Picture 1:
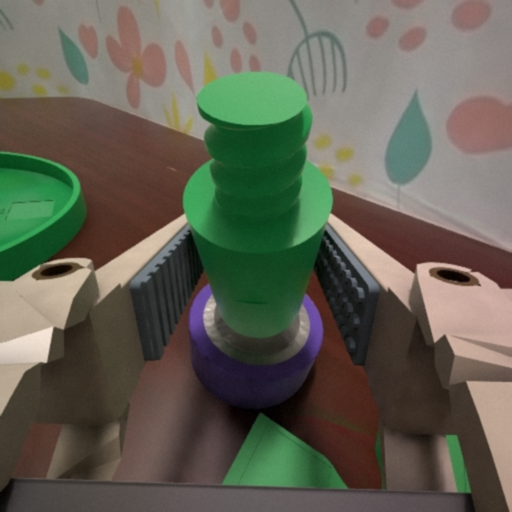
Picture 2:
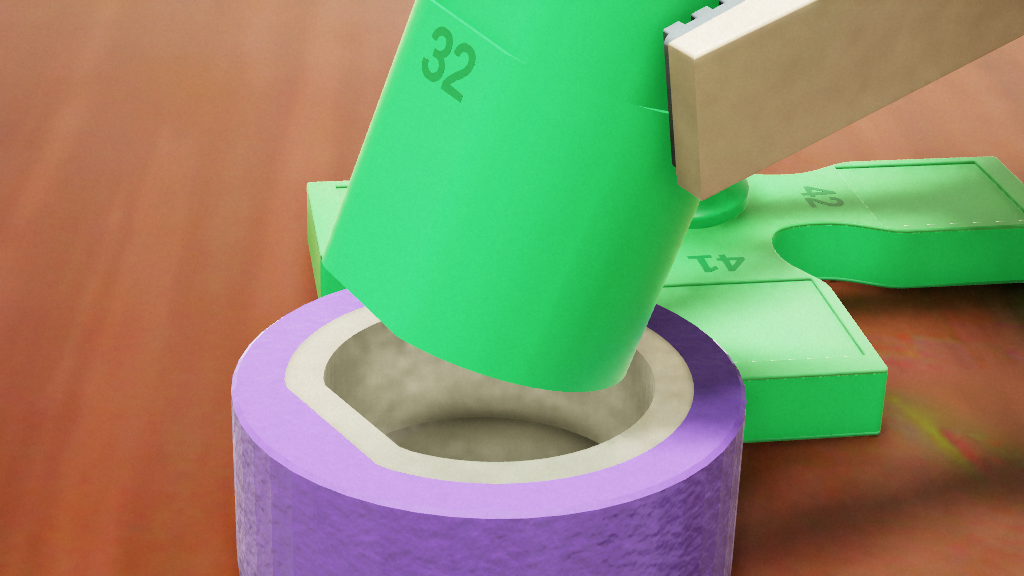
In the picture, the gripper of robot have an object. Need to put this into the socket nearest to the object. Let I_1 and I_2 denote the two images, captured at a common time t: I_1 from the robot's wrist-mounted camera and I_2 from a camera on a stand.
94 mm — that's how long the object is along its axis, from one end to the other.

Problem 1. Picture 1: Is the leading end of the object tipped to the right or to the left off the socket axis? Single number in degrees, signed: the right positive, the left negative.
5

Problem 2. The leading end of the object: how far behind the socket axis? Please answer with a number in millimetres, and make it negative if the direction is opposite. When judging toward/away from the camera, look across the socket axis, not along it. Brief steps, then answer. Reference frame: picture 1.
Picture 1: leading end at (258, 295), socket at (257, 315)
Picture 2: leading end at (476, 309), socket at (489, 377)
Let g be the gap along the axis, d the offset away from picture 1's camera, and s the offset to the right in picture 1
s ≈ -1.2 mm
In picture 1 it looks 9.5 mm out along the axis: 0.64 g + 0.77 d + 0.01 s = 9.5
In picture 2 it looks 8.7 mm out along the axis: 0.88 g - 0.24 d + 0.41 s = 8.7
Solving: g = 11.3 mm, d = 3.0 mm
Answer: 3.0

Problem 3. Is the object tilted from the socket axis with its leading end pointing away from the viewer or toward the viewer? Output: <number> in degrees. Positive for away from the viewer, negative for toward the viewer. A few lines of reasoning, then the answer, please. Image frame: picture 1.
If it were straight, the object would be seen about 44° from end-on
It's seen about 26° from end-on
Its upper end leans 44 - 26 = 18° toward the viewer, so its leading end points away from the viewer
Answer: 18

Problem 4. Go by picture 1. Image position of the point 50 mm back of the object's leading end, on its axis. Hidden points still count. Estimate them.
(258, 230)

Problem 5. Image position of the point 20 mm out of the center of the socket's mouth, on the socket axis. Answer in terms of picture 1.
(263, 287)

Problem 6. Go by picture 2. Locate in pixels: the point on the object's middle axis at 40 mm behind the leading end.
(589, 24)

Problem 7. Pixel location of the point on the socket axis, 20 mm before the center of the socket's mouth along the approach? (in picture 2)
(493, 239)

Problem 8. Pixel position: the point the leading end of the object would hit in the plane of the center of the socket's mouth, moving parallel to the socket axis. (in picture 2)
(474, 386)

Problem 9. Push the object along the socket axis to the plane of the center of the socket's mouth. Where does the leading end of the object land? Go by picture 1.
(255, 310)
